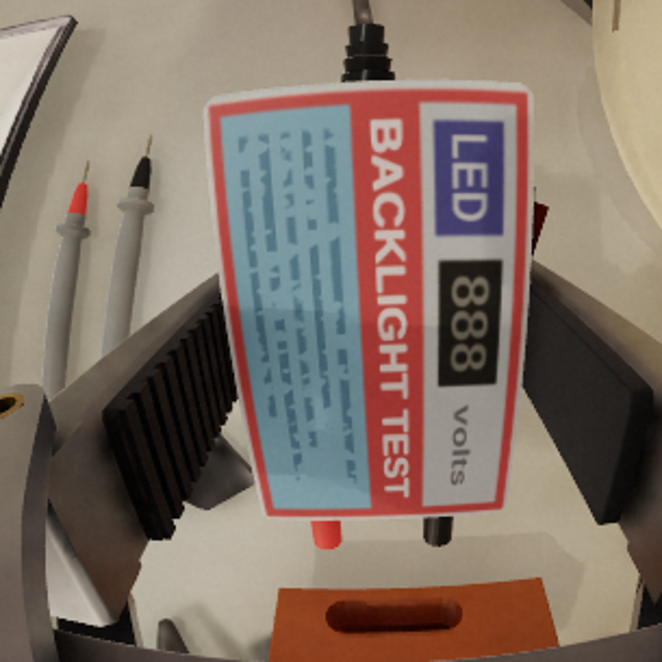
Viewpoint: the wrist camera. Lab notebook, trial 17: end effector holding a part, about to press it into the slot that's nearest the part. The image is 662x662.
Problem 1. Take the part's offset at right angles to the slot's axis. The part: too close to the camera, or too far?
Too far
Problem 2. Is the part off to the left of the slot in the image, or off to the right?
It's off to the left.
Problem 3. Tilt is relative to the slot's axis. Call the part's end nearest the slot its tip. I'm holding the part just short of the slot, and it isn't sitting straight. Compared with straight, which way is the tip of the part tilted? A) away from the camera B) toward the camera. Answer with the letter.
B
